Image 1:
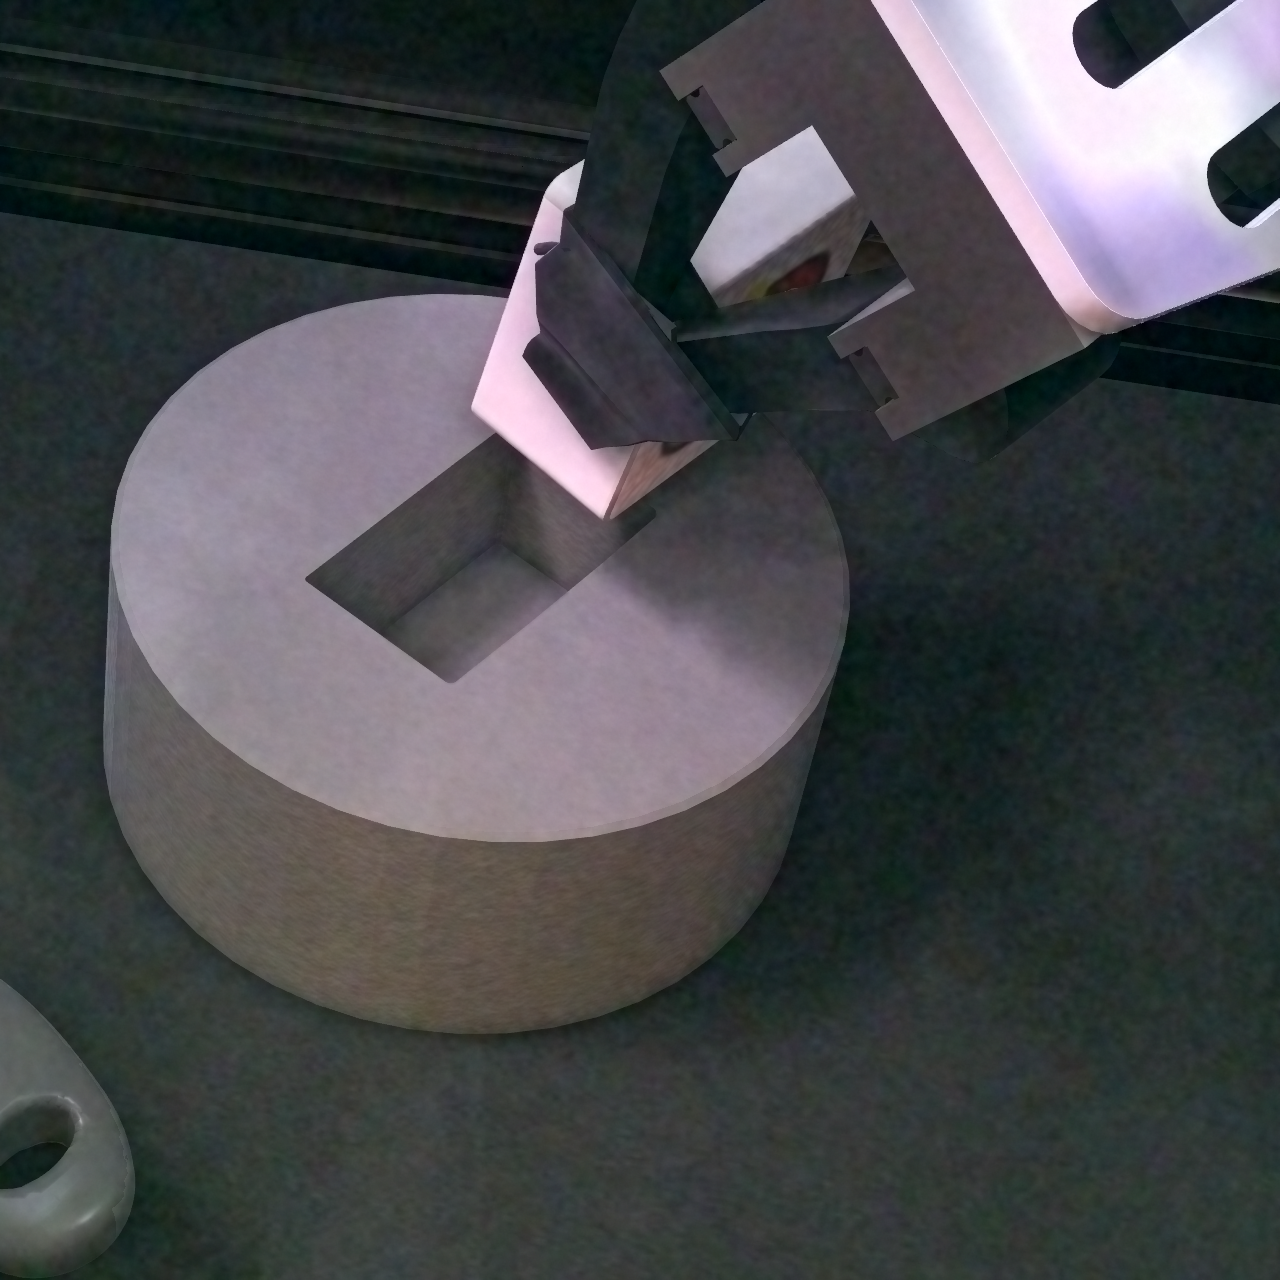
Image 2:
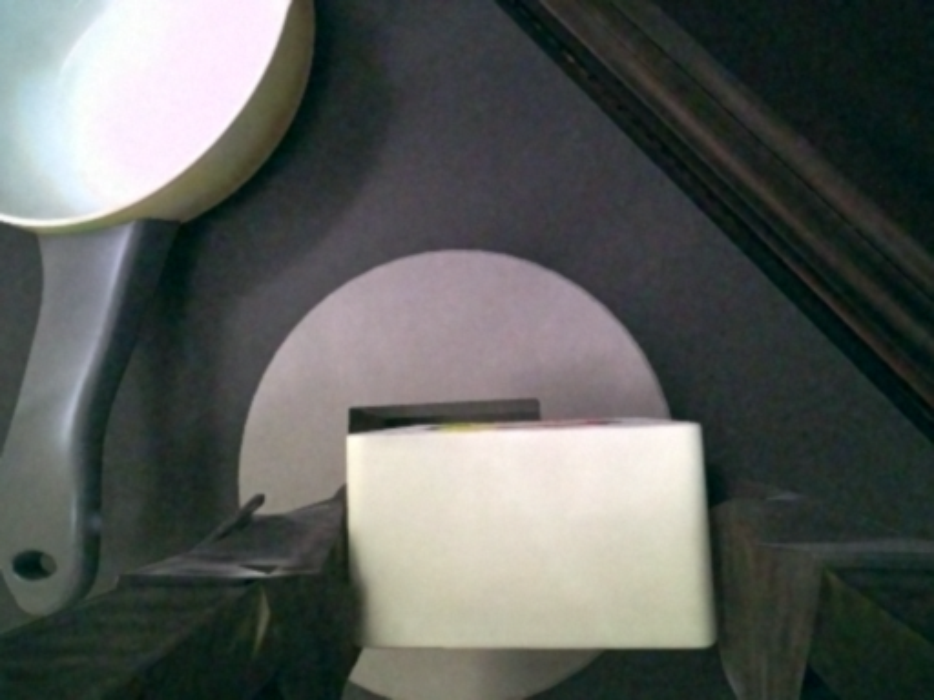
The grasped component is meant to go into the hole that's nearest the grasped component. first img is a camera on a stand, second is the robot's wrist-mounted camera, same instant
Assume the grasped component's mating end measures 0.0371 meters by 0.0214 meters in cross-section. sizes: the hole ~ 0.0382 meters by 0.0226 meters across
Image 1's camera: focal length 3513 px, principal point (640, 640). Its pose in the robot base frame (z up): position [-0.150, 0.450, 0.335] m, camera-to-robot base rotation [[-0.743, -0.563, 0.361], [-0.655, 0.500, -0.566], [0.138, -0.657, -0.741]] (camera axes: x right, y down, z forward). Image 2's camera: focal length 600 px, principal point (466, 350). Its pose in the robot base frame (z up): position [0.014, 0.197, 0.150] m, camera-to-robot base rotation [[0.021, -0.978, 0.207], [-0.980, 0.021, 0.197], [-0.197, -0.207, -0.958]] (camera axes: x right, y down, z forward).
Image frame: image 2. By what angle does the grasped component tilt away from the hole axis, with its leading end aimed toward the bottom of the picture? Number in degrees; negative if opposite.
-7
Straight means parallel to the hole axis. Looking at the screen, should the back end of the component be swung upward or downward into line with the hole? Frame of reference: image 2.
upward
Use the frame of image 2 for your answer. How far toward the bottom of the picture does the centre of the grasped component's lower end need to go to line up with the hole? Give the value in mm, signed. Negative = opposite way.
-4.5
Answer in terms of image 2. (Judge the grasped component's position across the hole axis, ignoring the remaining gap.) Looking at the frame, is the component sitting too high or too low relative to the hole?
Too low
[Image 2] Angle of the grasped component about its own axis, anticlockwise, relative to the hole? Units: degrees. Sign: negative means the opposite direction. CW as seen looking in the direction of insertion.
0
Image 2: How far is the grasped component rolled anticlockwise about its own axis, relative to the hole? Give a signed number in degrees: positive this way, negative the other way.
0
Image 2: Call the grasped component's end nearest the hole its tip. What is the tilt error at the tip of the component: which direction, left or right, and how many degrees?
Left, 5°
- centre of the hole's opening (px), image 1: (485, 546)
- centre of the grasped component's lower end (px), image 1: (632, 403)
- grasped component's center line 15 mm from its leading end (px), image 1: (669, 314)
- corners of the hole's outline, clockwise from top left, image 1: (303, 579), (517, 415), (662, 514), (452, 686)
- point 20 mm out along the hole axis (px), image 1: (504, 425)
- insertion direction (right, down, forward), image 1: [-0.14, 0.66, 0.74]
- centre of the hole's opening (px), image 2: (442, 461)
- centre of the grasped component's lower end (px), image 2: (531, 486)
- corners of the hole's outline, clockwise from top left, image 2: (348, 407), (539, 397), (545, 521), (346, 523)
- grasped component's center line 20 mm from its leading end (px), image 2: (529, 507)
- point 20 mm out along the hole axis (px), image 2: (412, 457)
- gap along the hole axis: 14.6 mm
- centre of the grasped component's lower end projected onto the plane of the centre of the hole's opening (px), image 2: (538, 485)
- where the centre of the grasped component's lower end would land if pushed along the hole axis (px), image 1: (615, 490)
